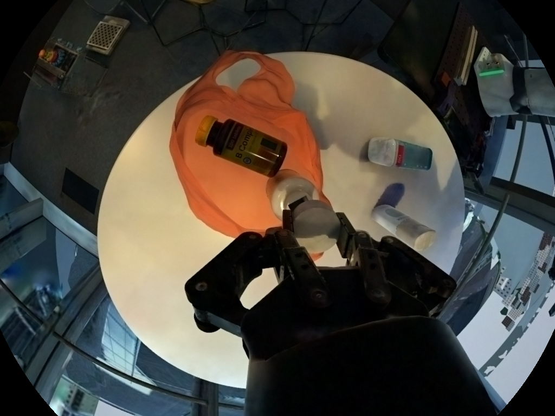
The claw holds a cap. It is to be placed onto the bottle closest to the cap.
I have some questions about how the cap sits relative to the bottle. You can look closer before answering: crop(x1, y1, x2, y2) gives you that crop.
crop(270, 160, 370, 260)
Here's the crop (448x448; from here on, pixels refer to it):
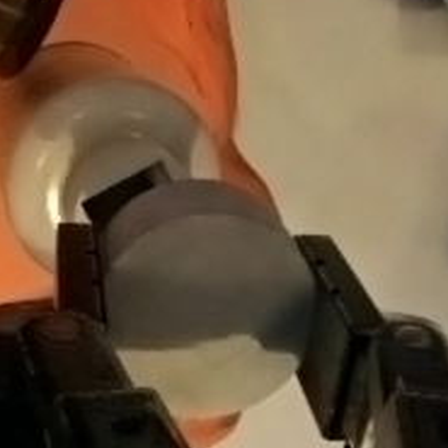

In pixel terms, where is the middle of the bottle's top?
(140, 219)

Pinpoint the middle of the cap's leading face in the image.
(192, 275)

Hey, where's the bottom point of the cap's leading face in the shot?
(185, 363)

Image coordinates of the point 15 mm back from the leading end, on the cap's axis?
(203, 313)

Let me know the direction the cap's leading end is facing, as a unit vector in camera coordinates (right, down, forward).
[0.02, -0.38, 0.93]

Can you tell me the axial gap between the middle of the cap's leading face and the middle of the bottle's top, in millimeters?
43.2 mm

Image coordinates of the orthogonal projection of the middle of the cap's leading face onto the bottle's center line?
(198, 293)

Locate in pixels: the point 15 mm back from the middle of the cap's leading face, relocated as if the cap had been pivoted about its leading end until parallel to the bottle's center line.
(218, 308)

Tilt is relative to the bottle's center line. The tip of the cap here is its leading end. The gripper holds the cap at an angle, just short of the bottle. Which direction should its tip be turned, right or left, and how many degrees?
Left, 9.9 degrees

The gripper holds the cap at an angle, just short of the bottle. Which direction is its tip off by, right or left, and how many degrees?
Right, 9.9 degrees

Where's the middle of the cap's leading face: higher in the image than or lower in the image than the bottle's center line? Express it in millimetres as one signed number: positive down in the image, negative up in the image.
-3.9

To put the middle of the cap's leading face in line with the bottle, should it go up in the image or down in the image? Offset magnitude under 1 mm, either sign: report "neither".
down

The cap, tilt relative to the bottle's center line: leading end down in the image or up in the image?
up

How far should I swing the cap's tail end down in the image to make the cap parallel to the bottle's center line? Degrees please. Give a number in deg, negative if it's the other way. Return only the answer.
-3.1
